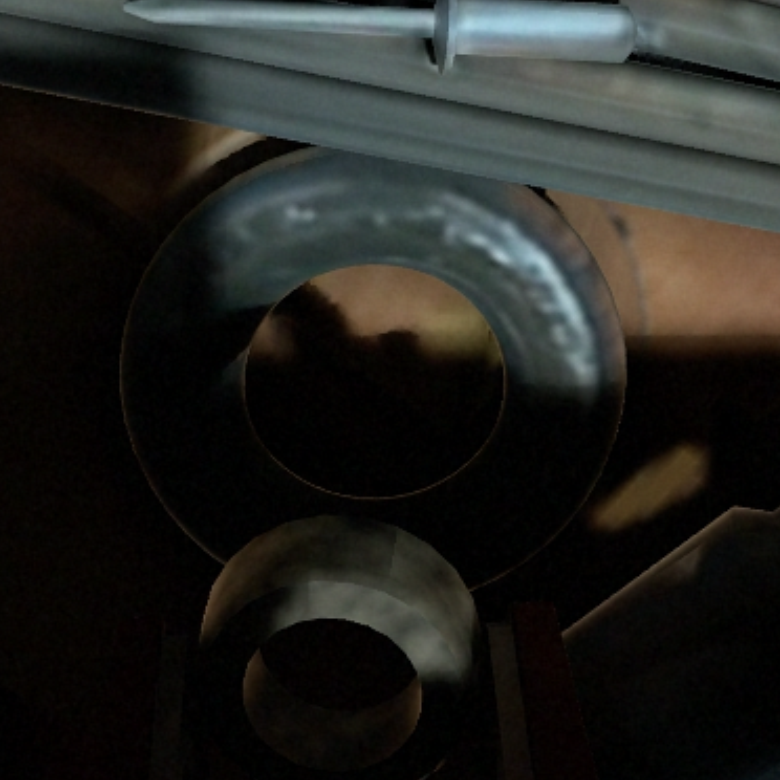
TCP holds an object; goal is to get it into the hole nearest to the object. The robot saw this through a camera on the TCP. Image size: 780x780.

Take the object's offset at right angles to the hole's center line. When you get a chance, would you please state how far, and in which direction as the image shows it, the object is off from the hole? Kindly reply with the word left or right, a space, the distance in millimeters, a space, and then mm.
left 3 mm
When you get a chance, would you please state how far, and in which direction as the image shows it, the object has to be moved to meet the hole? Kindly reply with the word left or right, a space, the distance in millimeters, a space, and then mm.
right 3 mm
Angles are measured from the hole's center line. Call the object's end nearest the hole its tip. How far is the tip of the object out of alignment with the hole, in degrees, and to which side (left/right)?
5 degrees, right
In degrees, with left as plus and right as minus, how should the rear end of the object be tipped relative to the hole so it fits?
-5°
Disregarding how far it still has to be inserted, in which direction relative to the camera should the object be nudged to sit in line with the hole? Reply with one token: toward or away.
toward
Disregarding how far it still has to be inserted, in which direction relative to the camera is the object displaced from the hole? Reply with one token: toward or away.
away
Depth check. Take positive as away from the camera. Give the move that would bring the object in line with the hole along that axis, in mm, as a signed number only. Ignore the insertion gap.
-6
